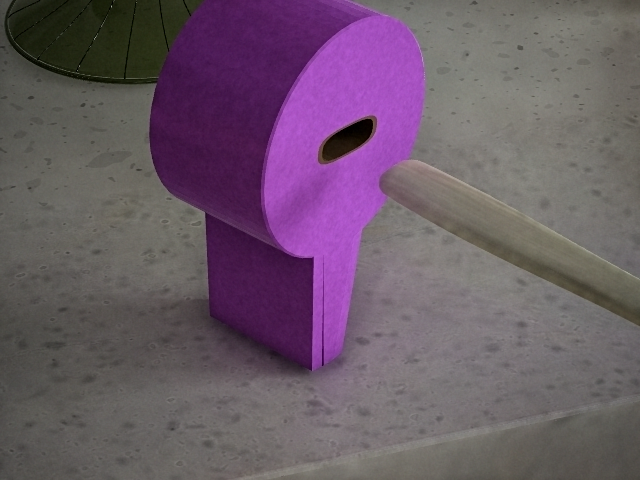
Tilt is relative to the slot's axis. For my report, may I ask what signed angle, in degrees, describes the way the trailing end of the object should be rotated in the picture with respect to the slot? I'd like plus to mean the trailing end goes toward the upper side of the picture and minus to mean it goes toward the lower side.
+4°
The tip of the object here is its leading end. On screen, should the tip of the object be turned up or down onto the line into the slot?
down
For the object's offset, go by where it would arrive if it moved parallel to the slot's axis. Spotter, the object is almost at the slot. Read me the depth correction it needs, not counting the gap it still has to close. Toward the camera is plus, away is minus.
+3 mm
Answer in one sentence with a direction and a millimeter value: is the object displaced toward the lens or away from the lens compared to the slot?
It is displaced 3 mm away from the lens.
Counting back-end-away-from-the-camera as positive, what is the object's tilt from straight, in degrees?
4 degrees
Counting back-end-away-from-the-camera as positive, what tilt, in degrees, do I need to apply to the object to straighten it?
-4 degrees
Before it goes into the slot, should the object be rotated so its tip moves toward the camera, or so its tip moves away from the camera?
It should be rotated so its tip moves away from the camera.
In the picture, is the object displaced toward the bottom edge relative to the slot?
Yes
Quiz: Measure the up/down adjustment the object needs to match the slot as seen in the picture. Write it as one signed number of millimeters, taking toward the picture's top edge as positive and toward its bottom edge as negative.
+3 mm
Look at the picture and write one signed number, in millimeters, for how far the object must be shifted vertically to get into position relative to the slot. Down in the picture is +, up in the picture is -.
-3 mm
